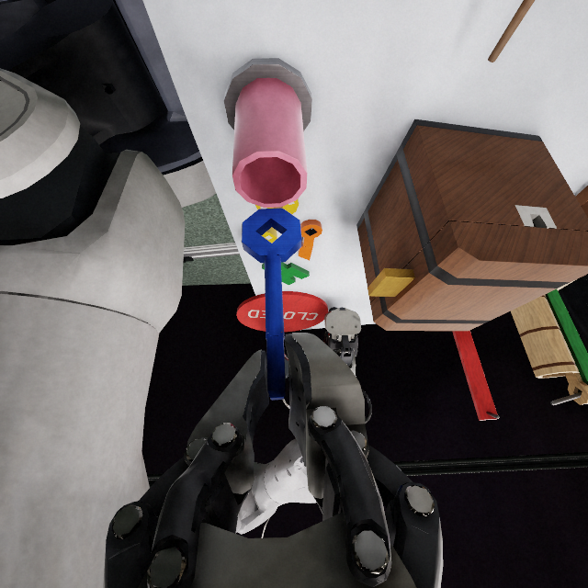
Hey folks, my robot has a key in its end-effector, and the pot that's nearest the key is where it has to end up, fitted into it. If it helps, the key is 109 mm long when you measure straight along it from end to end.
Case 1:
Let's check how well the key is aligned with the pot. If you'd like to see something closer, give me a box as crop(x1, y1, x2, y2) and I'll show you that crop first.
crop(120, 120, 430, 430)
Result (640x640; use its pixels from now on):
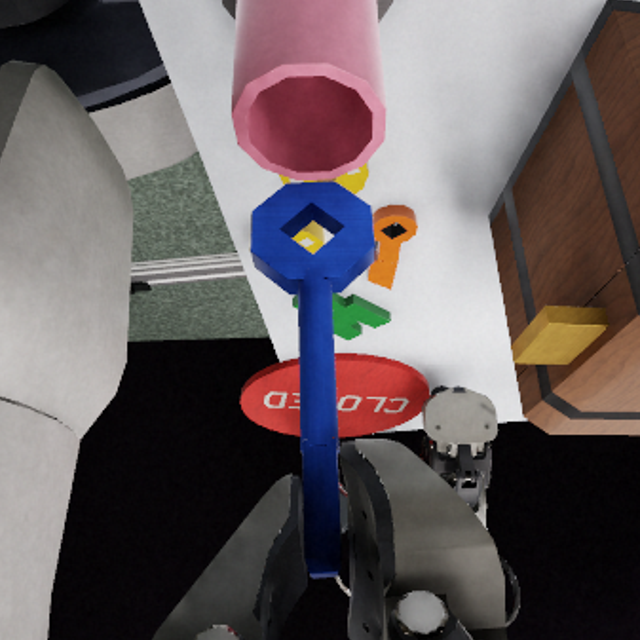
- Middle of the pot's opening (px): (310, 128)
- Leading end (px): (311, 191)
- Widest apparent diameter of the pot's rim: 128 px
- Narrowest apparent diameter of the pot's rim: 97 px
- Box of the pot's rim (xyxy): [245, 75, 373, 172]
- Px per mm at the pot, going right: 3.3
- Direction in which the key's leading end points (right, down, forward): [-0.06, -0.88, 0.46]
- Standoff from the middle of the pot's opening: 20.9 mm
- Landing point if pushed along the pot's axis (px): (310, 138)
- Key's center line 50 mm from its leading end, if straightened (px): (315, 340)
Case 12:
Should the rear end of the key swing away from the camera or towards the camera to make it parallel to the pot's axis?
Away
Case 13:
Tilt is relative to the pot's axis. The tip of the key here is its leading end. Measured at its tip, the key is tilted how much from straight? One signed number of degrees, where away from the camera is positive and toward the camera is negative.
+2°
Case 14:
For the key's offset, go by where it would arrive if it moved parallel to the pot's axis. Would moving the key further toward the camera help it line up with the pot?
Yes
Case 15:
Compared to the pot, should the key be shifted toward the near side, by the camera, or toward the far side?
Toward the near side, 4.0 mm.
